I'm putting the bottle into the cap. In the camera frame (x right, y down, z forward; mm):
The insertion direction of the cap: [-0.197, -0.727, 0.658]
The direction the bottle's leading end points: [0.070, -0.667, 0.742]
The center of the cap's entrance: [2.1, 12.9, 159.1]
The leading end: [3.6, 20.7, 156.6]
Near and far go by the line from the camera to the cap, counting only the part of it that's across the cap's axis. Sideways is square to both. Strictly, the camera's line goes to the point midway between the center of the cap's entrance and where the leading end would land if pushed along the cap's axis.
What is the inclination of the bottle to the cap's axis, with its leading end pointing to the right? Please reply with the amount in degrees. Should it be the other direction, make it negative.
14
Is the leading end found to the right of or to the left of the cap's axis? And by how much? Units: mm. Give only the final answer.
left, 1 mm
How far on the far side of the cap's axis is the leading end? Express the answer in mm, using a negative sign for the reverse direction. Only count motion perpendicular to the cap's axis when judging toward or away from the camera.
3
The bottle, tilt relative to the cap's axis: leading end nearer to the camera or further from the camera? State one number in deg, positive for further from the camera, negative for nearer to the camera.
9
